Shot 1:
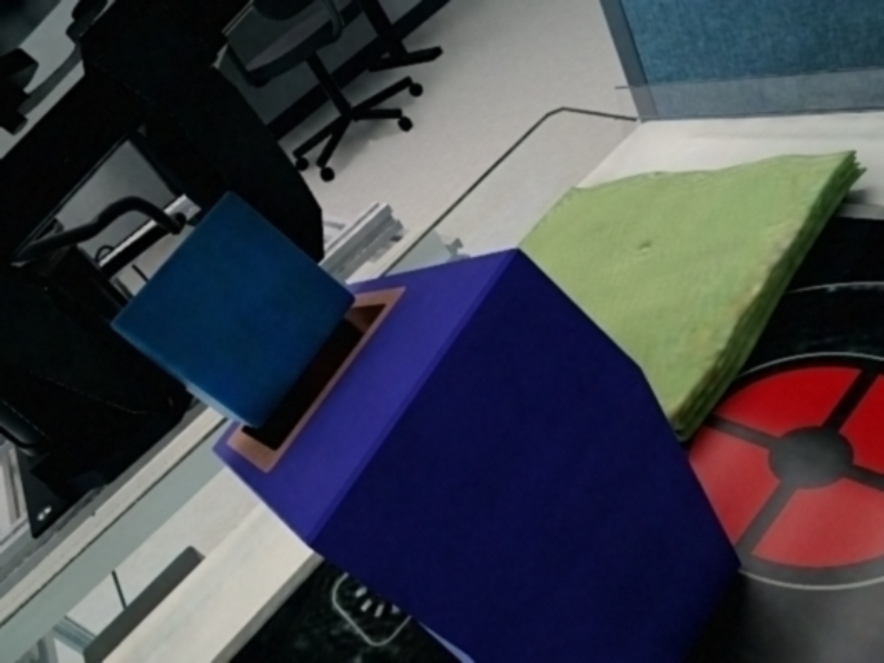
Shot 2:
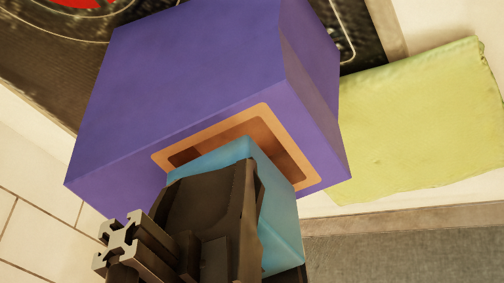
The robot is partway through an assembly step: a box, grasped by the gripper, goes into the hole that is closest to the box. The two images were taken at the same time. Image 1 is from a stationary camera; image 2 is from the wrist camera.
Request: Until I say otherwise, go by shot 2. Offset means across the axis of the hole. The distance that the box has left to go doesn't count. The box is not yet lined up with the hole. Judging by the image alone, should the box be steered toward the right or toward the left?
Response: Toward the right

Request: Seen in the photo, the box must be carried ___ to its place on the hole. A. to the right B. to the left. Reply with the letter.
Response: A
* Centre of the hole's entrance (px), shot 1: (308, 371)
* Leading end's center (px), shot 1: (288, 361)
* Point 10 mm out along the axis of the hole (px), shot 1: (269, 340)
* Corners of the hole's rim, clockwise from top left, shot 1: (334, 309), (388, 302), (275, 453), (240, 430)
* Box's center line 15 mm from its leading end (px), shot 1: (227, 313)
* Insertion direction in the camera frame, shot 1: [0.71, 0.62, 0.33]
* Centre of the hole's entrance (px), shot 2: (238, 168)
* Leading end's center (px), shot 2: (232, 179)
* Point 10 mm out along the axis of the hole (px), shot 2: (239, 191)
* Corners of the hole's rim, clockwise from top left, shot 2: (165, 157), (259, 114), (307, 178), (221, 213)
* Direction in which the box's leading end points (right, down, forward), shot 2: [-0.04, -0.69, 0.72]
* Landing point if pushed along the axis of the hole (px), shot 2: (231, 168)
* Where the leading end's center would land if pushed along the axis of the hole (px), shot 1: (307, 376)
